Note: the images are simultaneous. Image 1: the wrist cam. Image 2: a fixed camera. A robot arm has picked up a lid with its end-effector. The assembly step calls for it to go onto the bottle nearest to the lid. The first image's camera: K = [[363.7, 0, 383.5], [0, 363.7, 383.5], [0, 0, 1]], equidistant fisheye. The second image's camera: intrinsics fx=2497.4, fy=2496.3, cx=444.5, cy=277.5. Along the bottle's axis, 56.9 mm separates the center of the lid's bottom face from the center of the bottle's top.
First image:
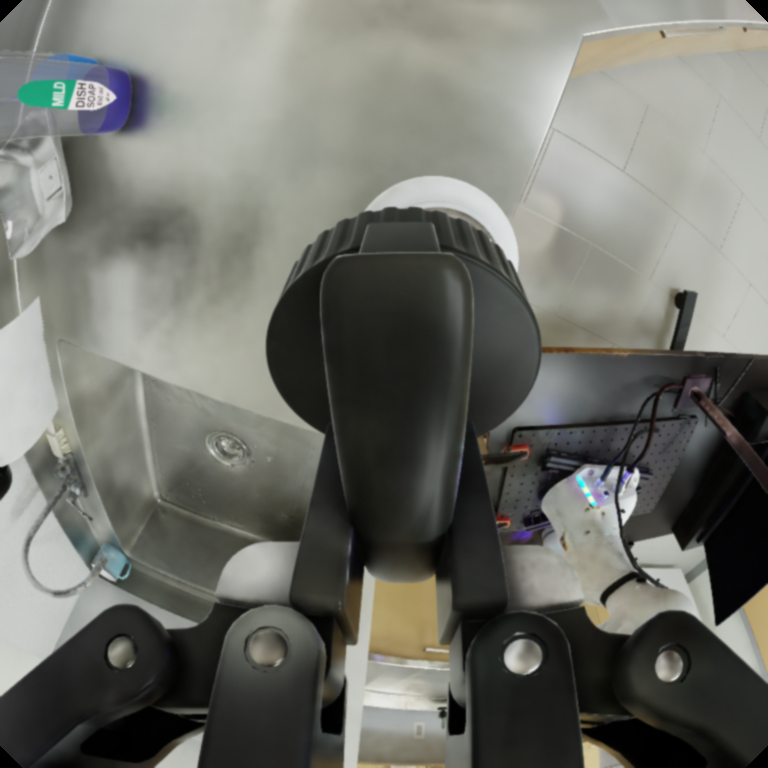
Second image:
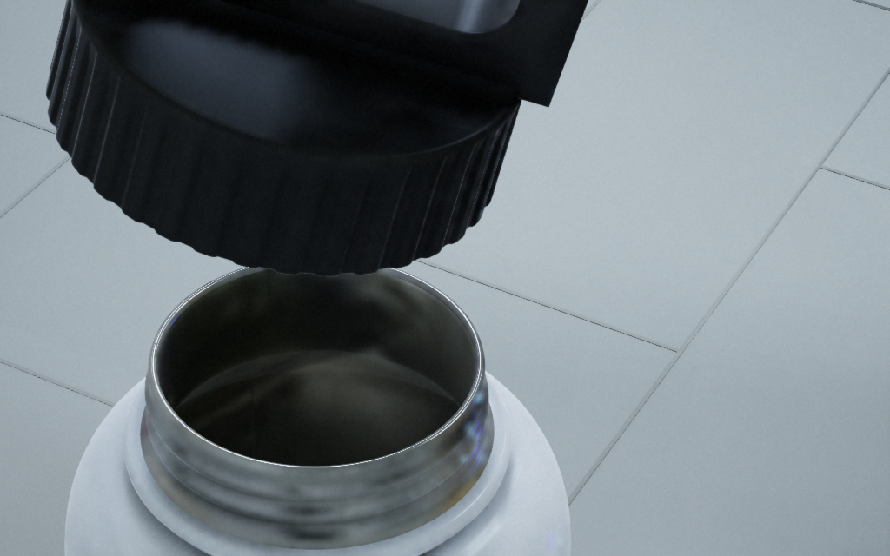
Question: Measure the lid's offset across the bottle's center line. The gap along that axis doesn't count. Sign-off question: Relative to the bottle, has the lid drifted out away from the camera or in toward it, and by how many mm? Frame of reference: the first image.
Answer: In toward the camera, 5.3 mm

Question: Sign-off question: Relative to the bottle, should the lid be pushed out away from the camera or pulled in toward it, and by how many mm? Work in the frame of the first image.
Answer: Out away from the camera, 5.3 mm
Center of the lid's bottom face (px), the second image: [274, 127]

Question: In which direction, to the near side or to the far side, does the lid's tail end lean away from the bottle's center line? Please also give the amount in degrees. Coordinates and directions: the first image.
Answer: Far side, 13 deg

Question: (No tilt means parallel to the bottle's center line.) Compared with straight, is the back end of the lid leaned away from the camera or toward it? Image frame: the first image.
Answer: Away from the camera
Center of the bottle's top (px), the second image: [317, 356]
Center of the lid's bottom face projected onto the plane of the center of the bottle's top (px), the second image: [280, 411]
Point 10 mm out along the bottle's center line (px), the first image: [442, 287]
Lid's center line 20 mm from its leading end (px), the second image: [301, 19]
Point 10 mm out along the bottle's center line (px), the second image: [316, 310]
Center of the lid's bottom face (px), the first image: [403, 323]
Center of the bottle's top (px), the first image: [440, 280]
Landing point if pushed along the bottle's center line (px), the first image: [405, 272]
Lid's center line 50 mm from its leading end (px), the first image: [400, 479]
